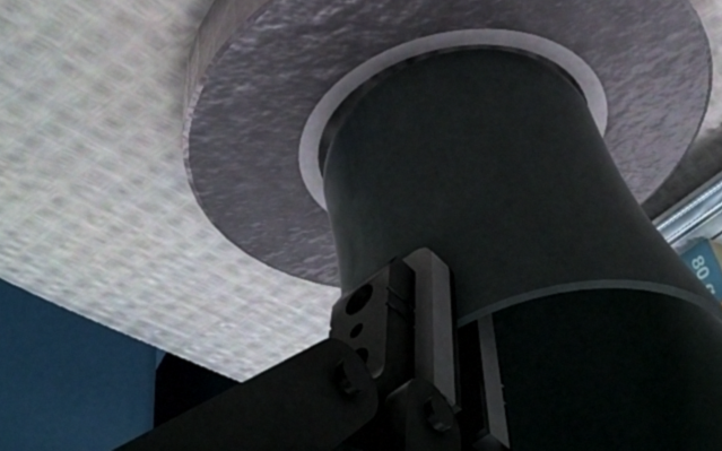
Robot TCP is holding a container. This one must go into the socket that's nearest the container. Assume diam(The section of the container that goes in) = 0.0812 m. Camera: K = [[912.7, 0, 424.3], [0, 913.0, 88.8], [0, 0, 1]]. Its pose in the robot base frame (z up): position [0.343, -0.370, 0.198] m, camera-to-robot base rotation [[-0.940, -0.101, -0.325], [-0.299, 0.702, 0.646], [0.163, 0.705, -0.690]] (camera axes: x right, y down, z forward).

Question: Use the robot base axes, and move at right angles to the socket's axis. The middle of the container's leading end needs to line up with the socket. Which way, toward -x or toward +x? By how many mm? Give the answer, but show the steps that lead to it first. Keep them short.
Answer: Move to the right ≈ -0.1 mm, along [-0.88, -0.47, 0.00]
Move further from the camera ≈ 1.2 mm, along [-0.47, 0.88, 0.00]
x: -0.1 × -0.88 + 1.2 × -0.47 = -0.5 mm
Answer: 0.5 mm -x

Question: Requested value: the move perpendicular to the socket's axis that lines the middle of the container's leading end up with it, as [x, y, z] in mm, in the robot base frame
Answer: [-0.5, 1.1, 0.0]

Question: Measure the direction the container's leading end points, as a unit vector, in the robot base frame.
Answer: [-0.04, 0.24, -0.97]

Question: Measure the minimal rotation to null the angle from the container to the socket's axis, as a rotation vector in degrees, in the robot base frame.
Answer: [-14, -3, 0]

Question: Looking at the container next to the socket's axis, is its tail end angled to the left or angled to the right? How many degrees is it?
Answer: 4 deg right

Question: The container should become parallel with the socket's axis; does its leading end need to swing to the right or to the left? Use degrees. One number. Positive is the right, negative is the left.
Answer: 4

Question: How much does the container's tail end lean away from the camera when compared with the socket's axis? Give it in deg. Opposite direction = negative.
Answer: -13

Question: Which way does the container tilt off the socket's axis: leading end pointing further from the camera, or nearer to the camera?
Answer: Further
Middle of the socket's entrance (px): (455, 146)
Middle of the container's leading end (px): (461, 167)
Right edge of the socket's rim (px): (589, 113)
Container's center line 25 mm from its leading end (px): (482, 222)
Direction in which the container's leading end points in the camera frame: [-0.19, -0.51, 0.84]
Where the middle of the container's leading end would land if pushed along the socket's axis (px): (455, 143)
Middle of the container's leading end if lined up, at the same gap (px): (461, 170)
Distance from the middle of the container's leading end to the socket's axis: 1.2 mm
